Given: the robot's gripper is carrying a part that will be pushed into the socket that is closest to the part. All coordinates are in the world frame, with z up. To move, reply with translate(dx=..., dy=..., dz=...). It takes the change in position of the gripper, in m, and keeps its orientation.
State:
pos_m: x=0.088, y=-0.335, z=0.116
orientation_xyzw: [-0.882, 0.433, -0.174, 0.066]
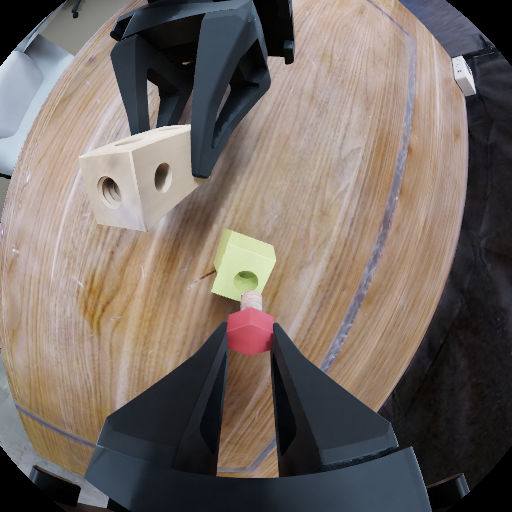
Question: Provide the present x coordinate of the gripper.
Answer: 0.088 m
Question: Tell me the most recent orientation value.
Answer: [-0.882, 0.433, -0.174, 0.066]
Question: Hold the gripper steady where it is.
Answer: translate(dx=0.000, dy=0.000, dz=0.000)
